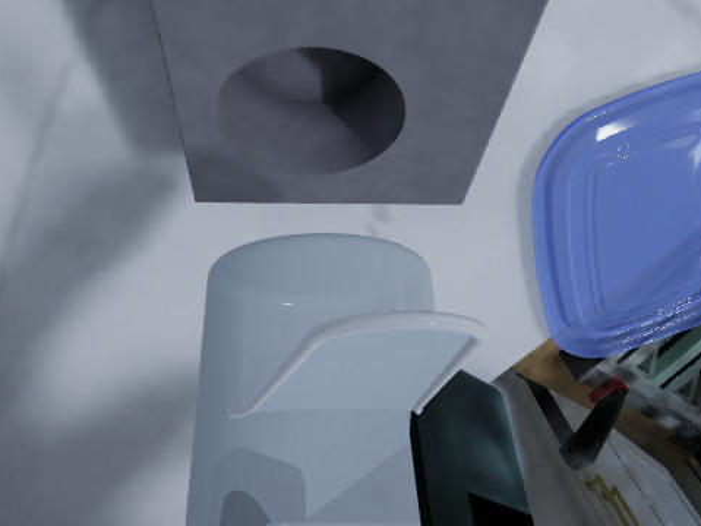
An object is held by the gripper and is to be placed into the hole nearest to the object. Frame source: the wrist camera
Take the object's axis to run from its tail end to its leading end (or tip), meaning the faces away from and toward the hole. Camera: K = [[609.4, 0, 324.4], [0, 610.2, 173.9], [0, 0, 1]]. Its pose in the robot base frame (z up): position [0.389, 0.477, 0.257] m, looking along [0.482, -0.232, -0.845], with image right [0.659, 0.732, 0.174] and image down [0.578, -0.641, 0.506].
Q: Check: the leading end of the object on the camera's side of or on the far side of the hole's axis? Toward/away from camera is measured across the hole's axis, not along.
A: camera's side

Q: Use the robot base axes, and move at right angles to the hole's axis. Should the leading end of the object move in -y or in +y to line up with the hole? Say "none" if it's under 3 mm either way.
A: none

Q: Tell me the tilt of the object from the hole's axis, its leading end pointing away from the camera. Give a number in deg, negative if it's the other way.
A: -9

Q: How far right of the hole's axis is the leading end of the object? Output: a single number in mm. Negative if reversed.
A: +1.6

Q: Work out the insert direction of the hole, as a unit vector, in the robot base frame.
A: [-0.20, 0.37, -0.91]

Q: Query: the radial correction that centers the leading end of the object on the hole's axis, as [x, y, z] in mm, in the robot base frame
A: [0.0, -2.0, -0.8]

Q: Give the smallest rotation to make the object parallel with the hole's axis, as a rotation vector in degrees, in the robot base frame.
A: [-6, -7, -1]
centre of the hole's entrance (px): (310, 119)
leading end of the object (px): (319, 268)
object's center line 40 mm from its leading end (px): (322, 484)
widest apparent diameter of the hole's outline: 192 px
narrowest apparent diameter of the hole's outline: 127 px
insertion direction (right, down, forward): [-0.02, -0.81, 0.59]
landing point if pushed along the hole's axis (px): (316, 115)
